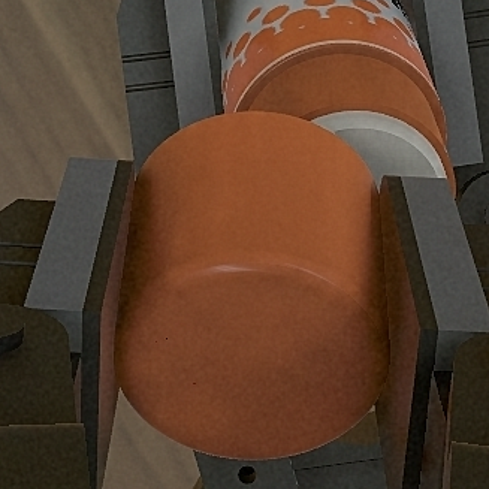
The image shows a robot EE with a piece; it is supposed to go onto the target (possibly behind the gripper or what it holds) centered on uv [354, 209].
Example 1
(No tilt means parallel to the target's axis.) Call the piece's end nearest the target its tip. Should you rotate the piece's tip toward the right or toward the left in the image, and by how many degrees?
Toward the left, 7°

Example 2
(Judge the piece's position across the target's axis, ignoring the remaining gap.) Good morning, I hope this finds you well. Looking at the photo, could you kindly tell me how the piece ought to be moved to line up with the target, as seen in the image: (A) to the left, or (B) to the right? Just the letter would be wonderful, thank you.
B

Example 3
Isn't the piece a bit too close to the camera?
Yes

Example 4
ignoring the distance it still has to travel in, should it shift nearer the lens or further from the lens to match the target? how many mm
further from the lens, 7 mm

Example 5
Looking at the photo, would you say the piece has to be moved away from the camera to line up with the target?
Yes

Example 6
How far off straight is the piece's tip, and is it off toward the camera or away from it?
8°, toward the camera

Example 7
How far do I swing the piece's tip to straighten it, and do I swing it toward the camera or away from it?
8°, away from the camera

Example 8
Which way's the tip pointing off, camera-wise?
Toward the camera.
